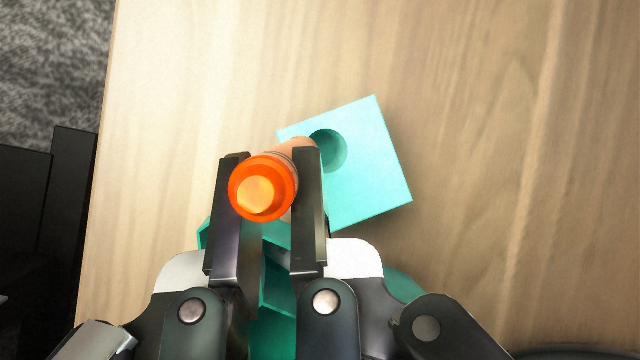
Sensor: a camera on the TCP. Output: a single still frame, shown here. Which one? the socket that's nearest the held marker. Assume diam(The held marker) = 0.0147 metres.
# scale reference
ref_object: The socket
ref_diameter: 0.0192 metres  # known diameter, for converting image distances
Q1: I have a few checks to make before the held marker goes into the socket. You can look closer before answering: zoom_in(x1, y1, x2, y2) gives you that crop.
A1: zoom_in(210, 70, 380, 240)
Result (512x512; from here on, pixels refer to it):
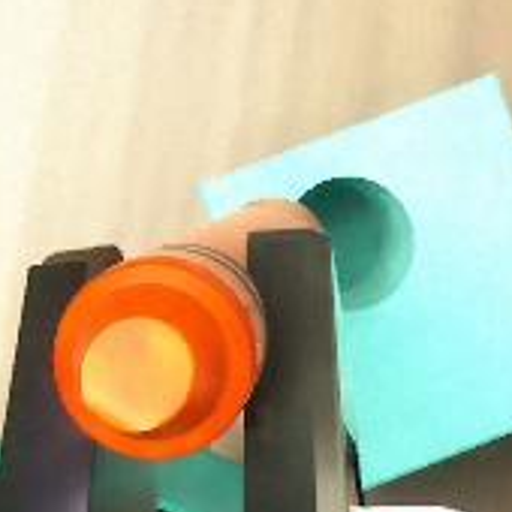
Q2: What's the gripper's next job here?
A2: Swing the held marker's rear end 8.0° to the right and 2.2° toward the top of the picture, pivoting on its leading end. Move the held marker 10.6 mm to the right. Then push it straight in.
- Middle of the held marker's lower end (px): x=275, y=248
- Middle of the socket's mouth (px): x=348, y=244
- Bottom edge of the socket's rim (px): x=347, y=311
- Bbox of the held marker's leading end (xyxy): [223, 196, 326, 300]
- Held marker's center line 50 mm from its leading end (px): x=237, y=282
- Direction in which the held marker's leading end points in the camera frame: [0.05, -0.12, 0.99]
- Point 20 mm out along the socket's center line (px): x=364, y=249
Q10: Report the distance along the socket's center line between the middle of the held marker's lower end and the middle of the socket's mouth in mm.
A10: Can't tell exactly from nearly end-on: about 0 to 22 mm. A look from the side would settle it.
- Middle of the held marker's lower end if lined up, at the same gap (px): x=351, y=245
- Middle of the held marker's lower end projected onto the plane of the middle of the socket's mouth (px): x=273, y=247
